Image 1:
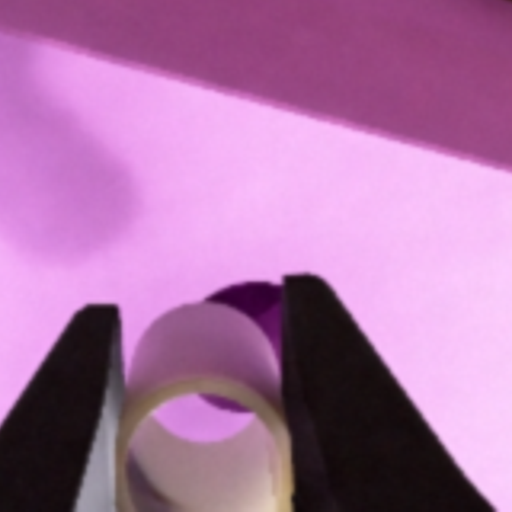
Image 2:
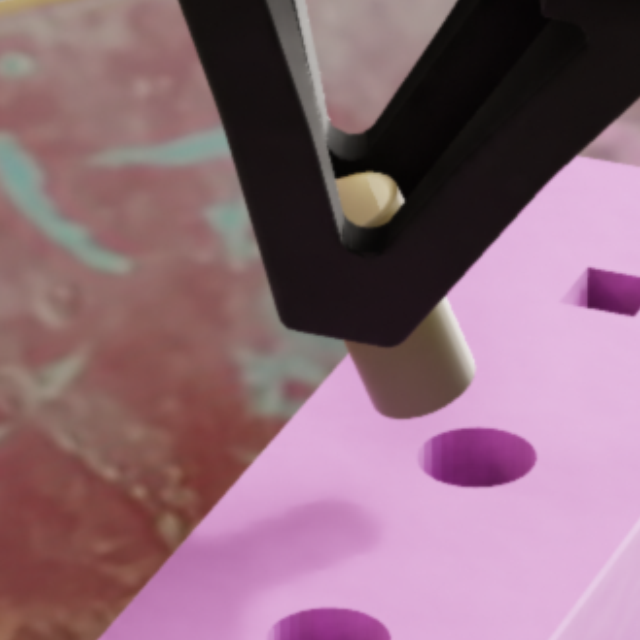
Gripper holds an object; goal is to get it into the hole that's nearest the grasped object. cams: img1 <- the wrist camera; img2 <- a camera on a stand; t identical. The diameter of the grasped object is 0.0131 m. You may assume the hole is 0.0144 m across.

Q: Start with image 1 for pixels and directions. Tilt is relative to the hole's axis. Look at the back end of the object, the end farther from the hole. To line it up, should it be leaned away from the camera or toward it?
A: Away
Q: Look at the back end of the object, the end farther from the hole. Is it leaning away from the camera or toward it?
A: Toward it
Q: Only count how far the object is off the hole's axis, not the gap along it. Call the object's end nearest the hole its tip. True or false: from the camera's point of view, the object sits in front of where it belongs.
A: True
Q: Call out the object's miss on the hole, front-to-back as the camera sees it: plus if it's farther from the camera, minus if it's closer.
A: -7.0 mm
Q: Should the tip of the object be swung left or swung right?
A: It should be swung left.
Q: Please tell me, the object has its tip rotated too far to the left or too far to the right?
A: Too far to the right.
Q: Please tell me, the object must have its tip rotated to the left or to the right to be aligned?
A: To the left.
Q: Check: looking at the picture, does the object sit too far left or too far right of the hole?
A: Too far left
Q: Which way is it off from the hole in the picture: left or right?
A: Left
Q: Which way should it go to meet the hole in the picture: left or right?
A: Right
